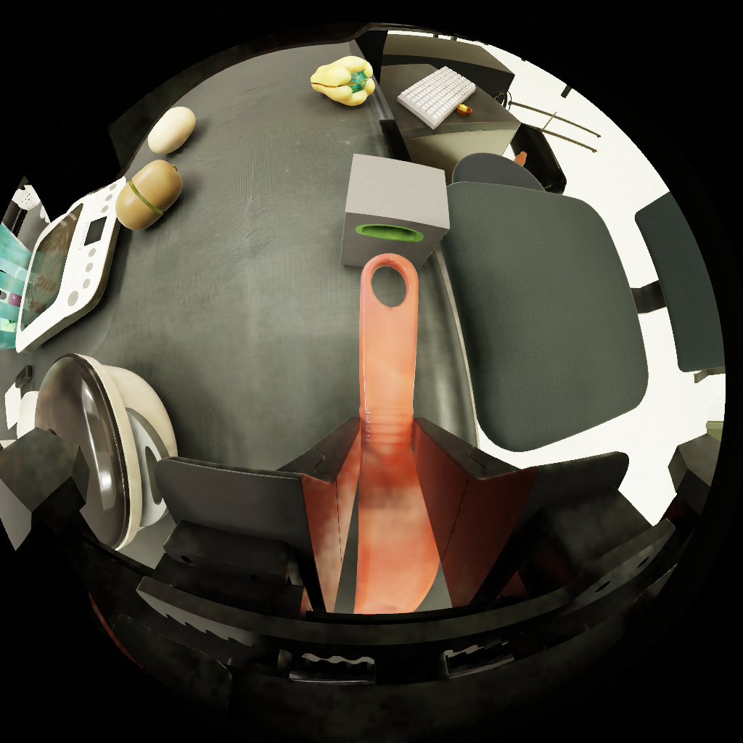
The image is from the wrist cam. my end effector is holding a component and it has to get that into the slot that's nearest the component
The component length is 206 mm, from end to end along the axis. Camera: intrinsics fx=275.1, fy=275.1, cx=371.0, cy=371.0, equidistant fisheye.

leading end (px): (389, 255)
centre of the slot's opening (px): (390, 232)
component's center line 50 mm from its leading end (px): (391, 372)
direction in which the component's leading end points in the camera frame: [0.00, -1.00, 0.01]
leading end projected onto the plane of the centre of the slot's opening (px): (391, 227)
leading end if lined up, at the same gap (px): (389, 259)
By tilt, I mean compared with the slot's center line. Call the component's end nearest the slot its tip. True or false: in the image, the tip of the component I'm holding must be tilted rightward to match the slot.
True
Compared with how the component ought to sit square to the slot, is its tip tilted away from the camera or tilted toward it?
Toward it
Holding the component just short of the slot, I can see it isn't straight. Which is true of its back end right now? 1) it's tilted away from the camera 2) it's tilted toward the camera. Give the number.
1
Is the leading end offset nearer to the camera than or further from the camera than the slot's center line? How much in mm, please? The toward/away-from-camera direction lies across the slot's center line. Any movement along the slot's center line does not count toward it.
nearer, 3.8 mm
